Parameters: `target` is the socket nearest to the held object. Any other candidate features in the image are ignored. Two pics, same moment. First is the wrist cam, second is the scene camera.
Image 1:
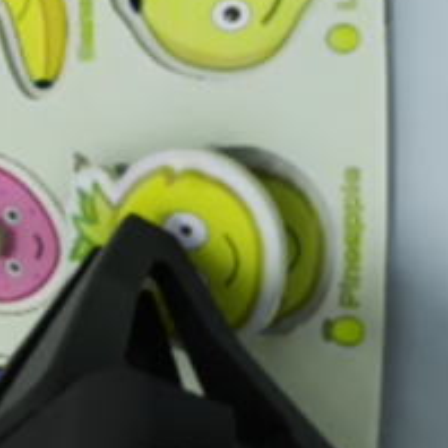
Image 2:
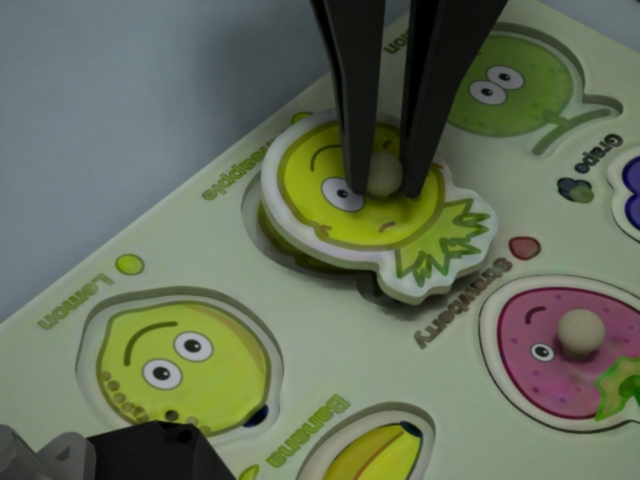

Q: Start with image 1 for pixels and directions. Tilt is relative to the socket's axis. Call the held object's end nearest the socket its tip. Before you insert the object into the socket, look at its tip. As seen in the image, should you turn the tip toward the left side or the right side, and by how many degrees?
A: The left side, 8 degrees
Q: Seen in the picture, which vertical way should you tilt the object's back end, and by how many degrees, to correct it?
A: Down, 2°
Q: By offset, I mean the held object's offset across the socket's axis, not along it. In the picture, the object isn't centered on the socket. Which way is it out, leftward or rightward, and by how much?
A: Leftward, 7.3 mm
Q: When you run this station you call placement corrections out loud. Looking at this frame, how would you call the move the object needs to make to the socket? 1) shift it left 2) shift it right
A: 2
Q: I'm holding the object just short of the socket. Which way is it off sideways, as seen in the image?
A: Left.
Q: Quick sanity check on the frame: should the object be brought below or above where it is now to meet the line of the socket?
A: Below
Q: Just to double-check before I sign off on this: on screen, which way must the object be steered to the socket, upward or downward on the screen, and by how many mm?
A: Downward, 1.5 mm
